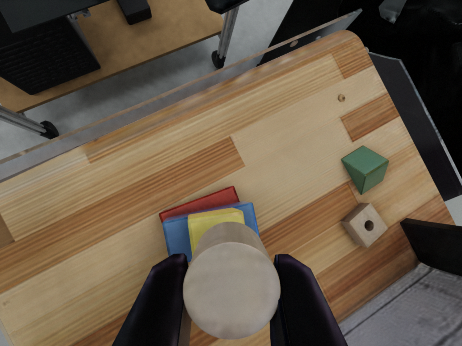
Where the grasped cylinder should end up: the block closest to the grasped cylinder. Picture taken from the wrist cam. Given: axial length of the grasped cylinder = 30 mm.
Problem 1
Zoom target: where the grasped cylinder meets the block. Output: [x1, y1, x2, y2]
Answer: [150, 170, 300, 320]
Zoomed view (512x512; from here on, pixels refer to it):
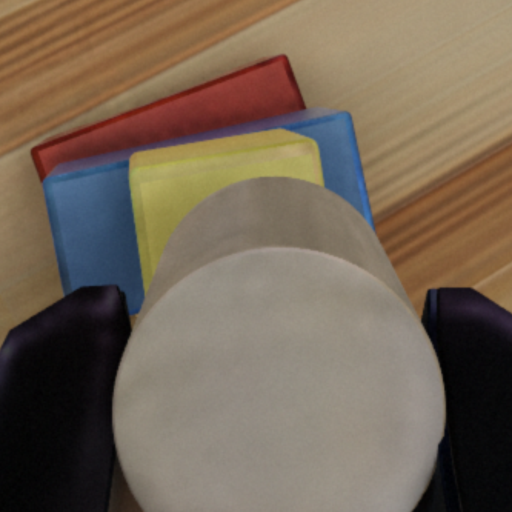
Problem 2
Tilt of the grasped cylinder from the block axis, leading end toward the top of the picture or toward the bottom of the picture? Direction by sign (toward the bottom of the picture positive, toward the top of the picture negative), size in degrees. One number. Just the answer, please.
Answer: -4.9
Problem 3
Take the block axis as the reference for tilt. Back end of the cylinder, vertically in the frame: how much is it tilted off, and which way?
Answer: 4.9°, down
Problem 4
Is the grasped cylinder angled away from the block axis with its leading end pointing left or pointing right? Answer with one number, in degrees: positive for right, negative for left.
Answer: +8.3
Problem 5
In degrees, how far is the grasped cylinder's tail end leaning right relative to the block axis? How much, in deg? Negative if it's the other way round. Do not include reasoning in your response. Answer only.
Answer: -8.3
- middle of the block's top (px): [238, 247]
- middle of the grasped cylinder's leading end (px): [273, 292]
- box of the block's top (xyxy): [127, 138, 346, 361]
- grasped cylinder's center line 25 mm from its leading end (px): [278, 388]
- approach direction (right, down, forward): [-0.17, 0.08, 0.98]
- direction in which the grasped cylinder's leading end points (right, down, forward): [-0.02, -0.01, 1.00]
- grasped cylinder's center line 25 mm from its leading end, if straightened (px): [318, 362]
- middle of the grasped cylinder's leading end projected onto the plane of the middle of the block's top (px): [242, 244]
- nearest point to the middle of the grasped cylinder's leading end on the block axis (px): [268, 296]
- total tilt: 9.7°
